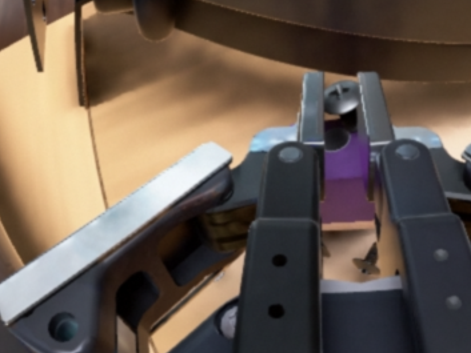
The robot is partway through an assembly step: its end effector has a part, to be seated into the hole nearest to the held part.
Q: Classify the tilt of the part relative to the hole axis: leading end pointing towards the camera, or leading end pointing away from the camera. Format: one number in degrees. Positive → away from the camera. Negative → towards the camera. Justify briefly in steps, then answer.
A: If it were straight, the part would be seen about 47° from end-on
It's seen about 42° from end-on
Its tail end leans 47 - 42 = 5° towards the camera, so its leading end points away from the camera
Answer: 5

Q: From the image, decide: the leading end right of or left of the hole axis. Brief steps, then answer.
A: Leading end at (354, 127), hole at (334, 139)
Gap along the axis ≈ 2.1 mm
Pushed straight in, it lands at (355, 131)
Its miss has a component of 22.5 px right
Scale that way ≈ 2.83 px/mm
Offset = 22.5 / 2.83 = 8.0 mm
Answer: right

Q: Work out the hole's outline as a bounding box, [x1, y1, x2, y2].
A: [320, 128, 349, 151]

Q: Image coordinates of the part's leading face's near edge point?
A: (356, 133)
